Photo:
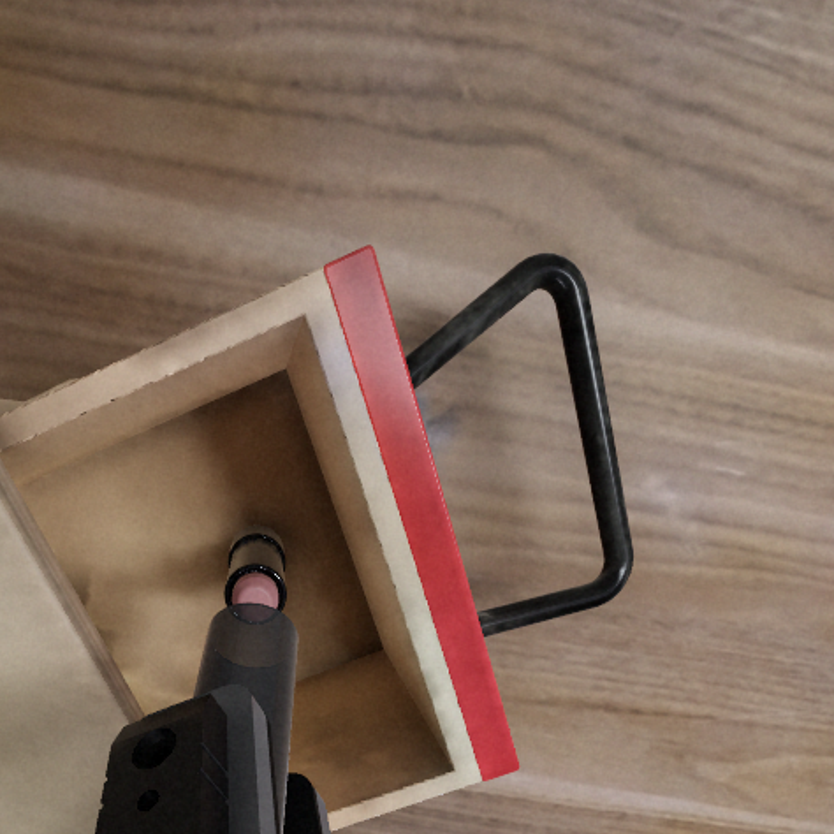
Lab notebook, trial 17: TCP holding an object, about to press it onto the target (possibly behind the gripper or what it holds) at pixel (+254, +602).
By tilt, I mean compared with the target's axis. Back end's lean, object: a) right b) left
b

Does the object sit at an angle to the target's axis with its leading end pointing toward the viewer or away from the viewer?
toward

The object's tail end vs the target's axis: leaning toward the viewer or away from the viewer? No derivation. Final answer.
away

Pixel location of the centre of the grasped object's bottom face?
(253, 637)

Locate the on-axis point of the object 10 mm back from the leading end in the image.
(247, 672)

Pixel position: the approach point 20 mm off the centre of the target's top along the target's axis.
(253, 628)

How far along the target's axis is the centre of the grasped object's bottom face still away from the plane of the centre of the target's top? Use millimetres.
23.9 mm

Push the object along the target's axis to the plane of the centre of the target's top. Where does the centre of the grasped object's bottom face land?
(255, 605)

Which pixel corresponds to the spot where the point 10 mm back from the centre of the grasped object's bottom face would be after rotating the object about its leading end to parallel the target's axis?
(251, 654)
